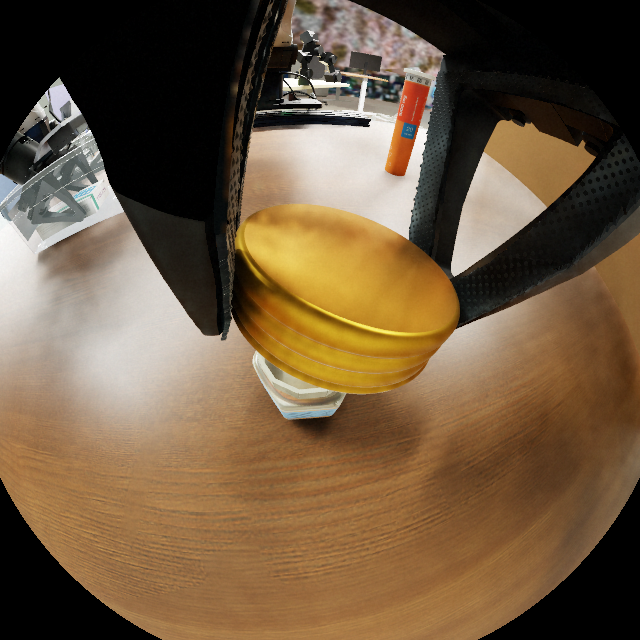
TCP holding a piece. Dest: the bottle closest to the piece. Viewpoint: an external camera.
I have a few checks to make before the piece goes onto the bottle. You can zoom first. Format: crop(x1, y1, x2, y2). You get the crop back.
crop(110, 150, 490, 530)
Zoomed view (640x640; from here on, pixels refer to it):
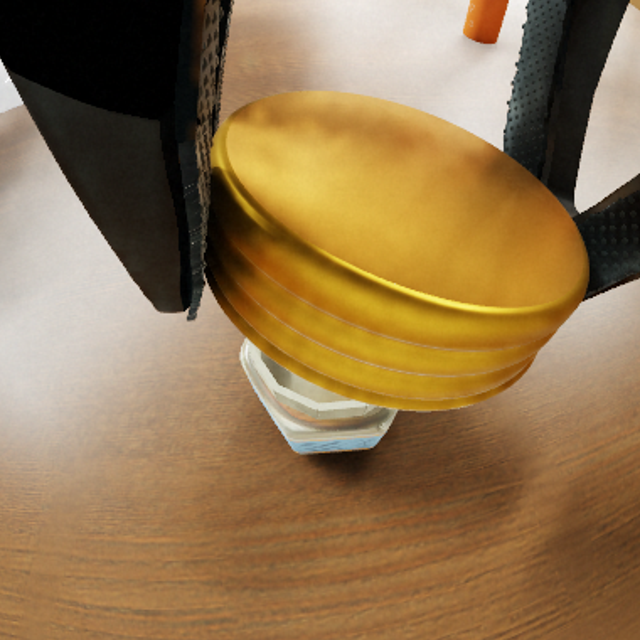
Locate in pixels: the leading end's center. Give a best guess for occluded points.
(384, 250)
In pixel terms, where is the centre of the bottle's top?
(333, 325)
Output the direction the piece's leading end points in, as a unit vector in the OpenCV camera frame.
[-0.27, 0.69, 0.67]
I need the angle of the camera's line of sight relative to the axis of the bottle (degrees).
25
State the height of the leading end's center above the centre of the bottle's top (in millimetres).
37
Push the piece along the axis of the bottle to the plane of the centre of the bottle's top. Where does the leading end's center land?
(358, 363)
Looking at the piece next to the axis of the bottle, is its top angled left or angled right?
Right
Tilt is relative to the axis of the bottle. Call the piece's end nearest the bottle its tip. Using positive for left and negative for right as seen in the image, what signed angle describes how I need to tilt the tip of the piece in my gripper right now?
-10°
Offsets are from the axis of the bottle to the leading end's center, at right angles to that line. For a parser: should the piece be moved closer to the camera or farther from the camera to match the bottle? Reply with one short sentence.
It should be moved farther from the camera.
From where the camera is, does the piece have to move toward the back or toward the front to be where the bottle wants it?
back
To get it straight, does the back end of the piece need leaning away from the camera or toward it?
Toward the camera
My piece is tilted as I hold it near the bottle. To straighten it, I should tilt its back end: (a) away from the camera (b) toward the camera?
b
